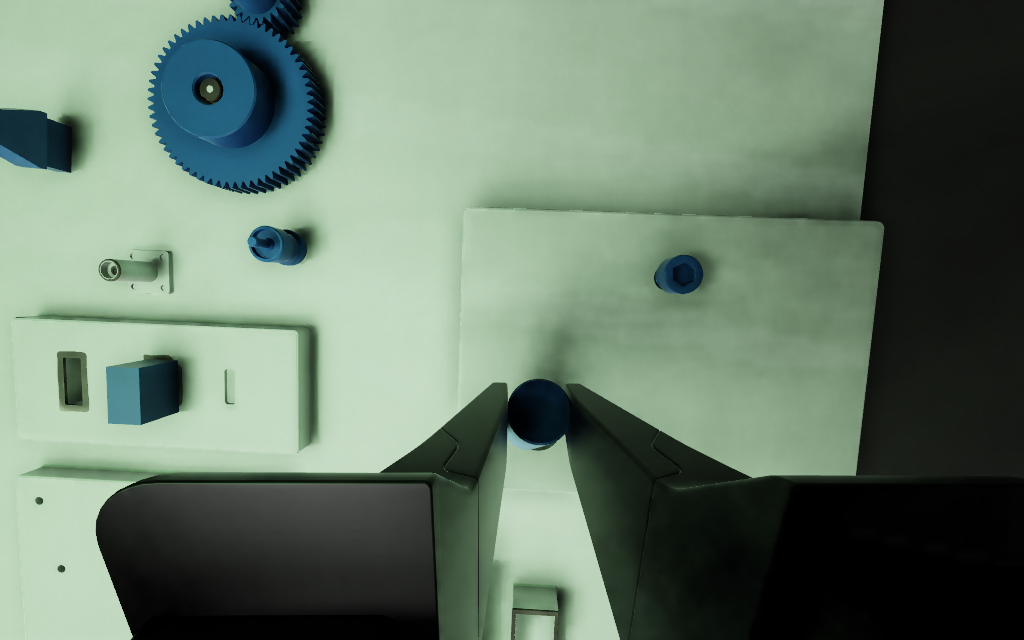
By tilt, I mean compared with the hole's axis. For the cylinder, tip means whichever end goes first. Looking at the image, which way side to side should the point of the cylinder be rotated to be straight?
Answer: Right

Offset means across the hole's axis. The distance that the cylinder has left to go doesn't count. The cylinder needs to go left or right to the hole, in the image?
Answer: Right

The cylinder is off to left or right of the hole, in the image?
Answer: Left

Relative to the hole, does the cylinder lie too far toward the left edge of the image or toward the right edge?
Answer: It lies too far toward the left edge.

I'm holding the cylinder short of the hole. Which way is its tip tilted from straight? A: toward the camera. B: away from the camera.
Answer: B

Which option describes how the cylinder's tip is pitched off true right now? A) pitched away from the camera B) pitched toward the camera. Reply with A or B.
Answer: A

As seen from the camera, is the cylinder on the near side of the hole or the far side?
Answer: near

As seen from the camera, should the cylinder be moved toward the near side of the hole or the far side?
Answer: far
